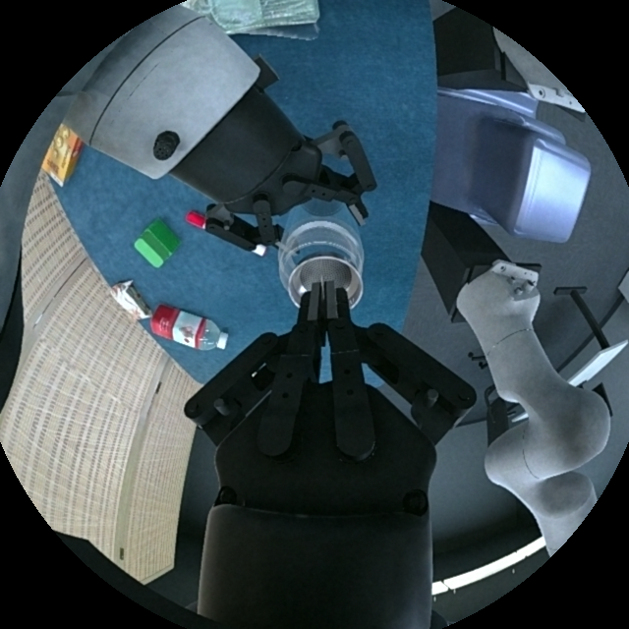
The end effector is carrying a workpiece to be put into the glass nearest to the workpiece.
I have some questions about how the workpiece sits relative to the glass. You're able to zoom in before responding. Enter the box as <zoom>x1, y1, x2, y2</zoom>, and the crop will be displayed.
<zoom>230, 190, 400, 360</zoom>
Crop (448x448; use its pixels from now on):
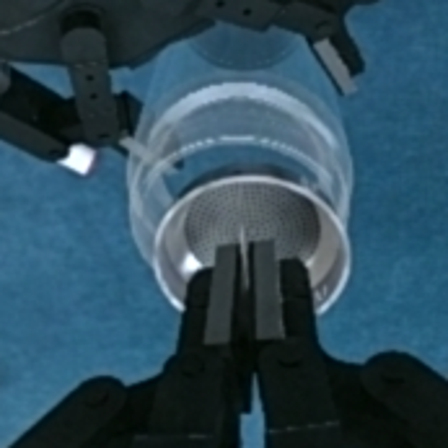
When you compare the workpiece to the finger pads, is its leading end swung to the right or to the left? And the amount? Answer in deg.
Can't tell exactly from this view: probably between 30° left and 12° right. A closer look or another angle would help.
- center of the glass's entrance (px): [238, 228]
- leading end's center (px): [252, 231]
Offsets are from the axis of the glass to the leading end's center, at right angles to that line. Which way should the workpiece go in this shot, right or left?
It should go left.
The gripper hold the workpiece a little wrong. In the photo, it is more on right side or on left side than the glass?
Right side
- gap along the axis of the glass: 4.1 mm
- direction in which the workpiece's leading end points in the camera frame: [0.05, -0.68, 0.73]
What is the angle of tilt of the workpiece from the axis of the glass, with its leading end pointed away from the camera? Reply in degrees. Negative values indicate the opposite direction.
6
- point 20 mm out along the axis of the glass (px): [237, 277]
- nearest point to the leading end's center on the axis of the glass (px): [238, 237]
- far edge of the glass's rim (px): [237, 296]
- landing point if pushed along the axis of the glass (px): [252, 222]
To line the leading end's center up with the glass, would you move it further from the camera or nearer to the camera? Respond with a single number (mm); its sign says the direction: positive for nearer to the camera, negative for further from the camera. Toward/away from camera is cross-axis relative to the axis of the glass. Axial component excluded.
-2.3
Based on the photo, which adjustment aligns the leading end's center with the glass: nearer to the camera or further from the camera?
further
